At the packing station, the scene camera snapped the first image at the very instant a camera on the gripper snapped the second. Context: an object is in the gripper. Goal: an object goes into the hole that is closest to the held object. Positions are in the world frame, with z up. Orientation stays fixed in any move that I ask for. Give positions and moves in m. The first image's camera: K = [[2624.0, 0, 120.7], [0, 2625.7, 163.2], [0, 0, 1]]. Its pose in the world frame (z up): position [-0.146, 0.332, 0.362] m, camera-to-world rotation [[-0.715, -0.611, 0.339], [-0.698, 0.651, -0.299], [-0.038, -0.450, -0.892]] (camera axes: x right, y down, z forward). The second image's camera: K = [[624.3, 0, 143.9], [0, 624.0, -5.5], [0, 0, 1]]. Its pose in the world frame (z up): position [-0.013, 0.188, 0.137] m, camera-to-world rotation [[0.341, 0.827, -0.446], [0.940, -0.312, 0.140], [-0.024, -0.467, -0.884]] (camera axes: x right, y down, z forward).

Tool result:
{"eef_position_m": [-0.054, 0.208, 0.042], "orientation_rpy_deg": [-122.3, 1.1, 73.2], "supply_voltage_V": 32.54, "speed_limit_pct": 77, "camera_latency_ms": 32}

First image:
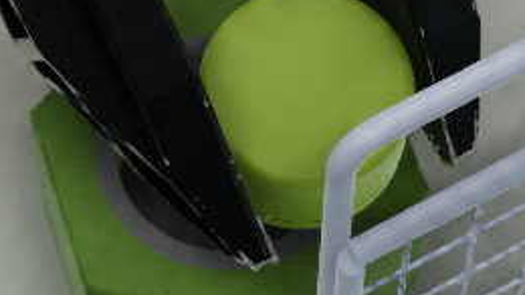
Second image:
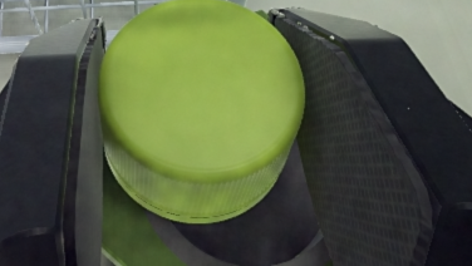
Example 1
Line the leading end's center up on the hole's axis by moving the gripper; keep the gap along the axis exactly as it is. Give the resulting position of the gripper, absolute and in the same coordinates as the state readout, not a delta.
[-0.047, 0.215, 0.042]
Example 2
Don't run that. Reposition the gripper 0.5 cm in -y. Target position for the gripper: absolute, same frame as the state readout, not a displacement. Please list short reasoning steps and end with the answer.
Now at [-0.054, 0.208, 0.042]
Move by [0.000, -0.005, 0.000]
x: -0.054 + 0.000 = -0.054
y: 0.208 - 0.005 = 0.203
z: 0.042 + 0.000 = 0.042
Answer: [-0.054, 0.203, 0.042]
